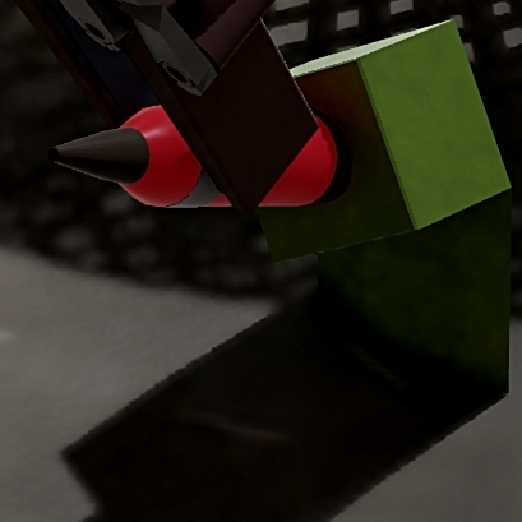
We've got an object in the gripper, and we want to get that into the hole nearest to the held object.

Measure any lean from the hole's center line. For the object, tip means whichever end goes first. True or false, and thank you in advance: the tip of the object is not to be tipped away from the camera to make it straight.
True

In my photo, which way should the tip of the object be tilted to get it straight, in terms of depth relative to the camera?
Toward the camera

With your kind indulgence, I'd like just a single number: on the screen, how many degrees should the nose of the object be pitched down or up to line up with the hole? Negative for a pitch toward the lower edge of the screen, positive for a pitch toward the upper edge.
+14°

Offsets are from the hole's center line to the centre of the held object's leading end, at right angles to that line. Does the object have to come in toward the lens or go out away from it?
out
